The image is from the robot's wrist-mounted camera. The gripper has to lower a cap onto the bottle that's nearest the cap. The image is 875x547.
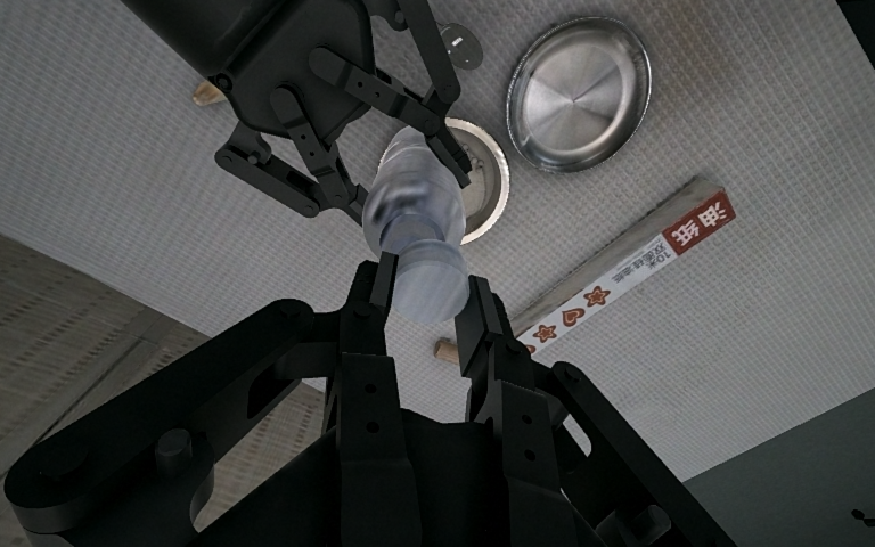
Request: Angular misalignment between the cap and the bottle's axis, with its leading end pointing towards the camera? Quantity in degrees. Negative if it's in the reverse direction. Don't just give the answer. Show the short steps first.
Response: If it were straight, the cap would be seen about 32° from end-on
It's seen about 36° from end-on
Its rear end leans 36 - 32 = 4° farther from the camera, so its leading end points closer to the camera
So: +4
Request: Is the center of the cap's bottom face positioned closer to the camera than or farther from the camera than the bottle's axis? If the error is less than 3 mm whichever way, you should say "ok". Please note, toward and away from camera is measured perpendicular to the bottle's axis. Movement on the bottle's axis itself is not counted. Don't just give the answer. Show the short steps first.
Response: Leading end at (429, 271), bottle at (411, 258)
Gap along the axis ≈ 11.2 mm
Pushed straight on, it lands at (429, 257)
Its miss has a component of 1.3 px closer to the camera
Scale that way ≈ 1.94 px/mm
Offset = 1.3 / 1.94 = 0.7 mm
So: ok
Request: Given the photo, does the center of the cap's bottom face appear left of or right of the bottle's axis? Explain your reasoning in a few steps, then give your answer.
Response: Leading end at (429, 271), bottle at (411, 258)
Gap along the axis ≈ 11.2 mm
Pushed straight on, it lands at (429, 257)
Its miss has a component of 18.7 px right
Scale that way ≈ 2.24 px/mm
Offset = 18.7 / 2.24 = 8.3 mm
So: Right
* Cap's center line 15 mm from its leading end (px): (429, 293)
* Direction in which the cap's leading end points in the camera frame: [0.00, -0.59, 0.81]
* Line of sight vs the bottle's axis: 30°
